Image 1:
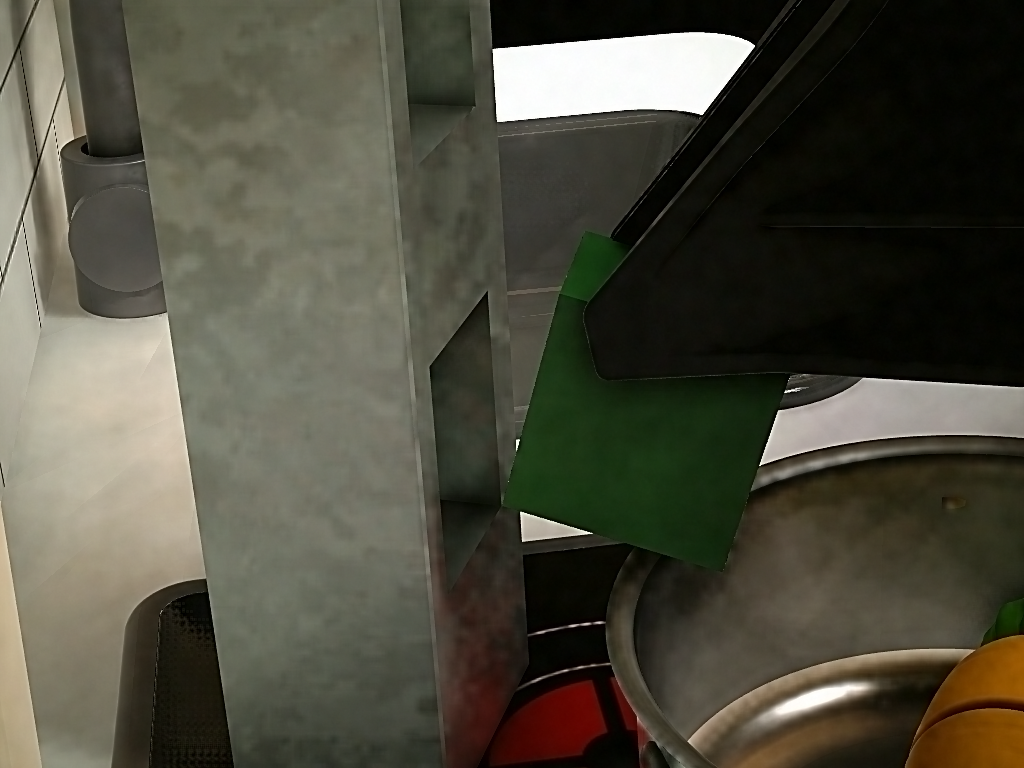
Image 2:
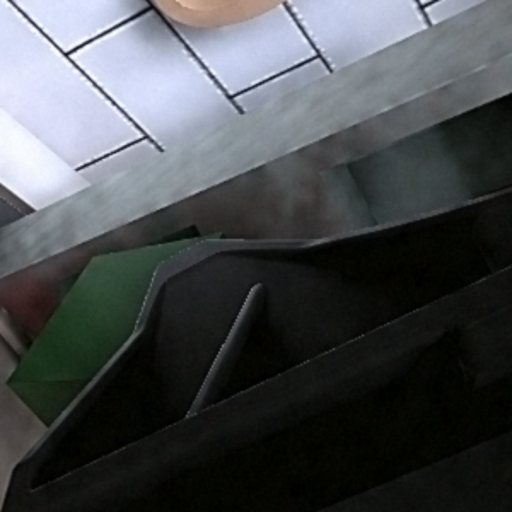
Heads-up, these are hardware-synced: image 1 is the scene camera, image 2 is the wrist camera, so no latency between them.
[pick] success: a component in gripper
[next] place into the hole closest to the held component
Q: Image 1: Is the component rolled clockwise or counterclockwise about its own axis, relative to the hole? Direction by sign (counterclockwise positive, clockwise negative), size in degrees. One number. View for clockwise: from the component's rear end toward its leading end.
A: -2

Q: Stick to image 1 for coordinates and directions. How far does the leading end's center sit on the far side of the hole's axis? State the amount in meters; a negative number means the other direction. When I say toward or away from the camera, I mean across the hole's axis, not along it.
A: -0.0179

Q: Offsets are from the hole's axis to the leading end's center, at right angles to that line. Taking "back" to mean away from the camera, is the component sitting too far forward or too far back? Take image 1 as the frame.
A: too far forward

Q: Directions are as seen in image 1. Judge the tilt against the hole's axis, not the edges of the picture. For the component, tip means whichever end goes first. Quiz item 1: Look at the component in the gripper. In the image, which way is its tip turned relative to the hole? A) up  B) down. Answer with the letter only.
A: A

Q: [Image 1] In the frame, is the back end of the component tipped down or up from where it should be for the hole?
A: down

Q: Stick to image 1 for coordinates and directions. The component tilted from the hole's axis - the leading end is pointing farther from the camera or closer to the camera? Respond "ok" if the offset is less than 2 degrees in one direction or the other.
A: Closer

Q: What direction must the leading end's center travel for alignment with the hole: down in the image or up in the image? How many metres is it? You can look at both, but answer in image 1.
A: 0.0135 m down

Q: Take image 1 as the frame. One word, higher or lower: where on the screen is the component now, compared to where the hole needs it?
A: higher
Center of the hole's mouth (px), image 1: [467, 441]
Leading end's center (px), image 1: [543, 366]
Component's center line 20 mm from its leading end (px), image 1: [662, 402]
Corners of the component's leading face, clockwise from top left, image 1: [585, 230], [530, 431], [501, 506], [559, 293]
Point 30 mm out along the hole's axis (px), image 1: [636, 457]
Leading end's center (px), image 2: [185, 288]
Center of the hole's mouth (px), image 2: [155, 301]
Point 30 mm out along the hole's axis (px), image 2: [119, 380]
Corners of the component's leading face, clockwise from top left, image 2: [93, 256], [223, 231], [285, 321], [154, 334]
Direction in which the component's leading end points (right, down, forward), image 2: [0.38, -0.63, 0.67]
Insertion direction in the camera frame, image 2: [0.21, -0.47, 0.86]
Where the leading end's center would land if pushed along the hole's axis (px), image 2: [202, 246]
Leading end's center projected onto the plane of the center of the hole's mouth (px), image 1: [442, 358]
